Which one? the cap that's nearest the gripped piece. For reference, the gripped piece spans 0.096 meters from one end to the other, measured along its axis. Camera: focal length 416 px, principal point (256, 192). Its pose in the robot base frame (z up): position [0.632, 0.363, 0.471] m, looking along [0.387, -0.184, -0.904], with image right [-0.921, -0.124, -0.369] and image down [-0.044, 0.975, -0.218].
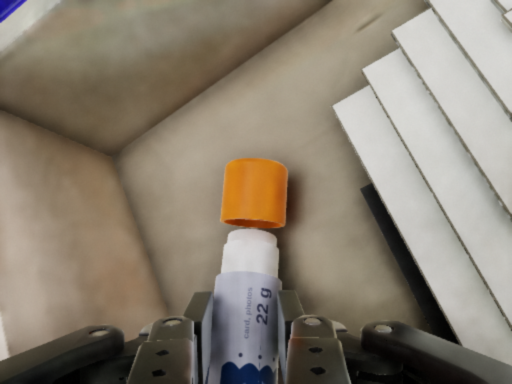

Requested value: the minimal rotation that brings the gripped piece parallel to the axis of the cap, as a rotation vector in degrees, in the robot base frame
[-14, -1, -5]
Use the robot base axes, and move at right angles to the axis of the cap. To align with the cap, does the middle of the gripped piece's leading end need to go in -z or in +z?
+z
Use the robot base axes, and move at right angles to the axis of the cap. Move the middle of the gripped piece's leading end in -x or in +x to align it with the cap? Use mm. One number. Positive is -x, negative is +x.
1.8
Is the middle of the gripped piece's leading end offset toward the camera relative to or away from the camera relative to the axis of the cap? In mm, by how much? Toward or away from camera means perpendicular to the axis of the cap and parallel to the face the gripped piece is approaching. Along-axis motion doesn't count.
Can't tell exactly from this view: somewhere between 1.0 mm away and 14.0 mm away. I'd look again from closer, or from another side.
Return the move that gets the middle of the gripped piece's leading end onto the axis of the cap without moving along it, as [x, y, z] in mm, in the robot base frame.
[-1.8, -0.1, 4.9]
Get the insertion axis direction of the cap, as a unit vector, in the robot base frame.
[0.06, -1.00, 0.00]
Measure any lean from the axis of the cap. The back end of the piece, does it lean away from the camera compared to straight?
No
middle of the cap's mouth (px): (252, 223)
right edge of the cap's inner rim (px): (281, 225)
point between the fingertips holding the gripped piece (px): (245, 315)
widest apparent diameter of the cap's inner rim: 58 px
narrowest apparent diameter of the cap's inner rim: 8 px
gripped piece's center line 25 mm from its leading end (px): (247, 297)
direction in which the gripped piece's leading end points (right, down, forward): [0.07, -0.89, 0.45]
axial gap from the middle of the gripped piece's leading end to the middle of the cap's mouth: 5.5 mm
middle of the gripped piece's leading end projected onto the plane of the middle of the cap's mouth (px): (253, 225)
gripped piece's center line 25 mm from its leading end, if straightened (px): (248, 299)
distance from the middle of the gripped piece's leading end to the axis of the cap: 5.3 mm
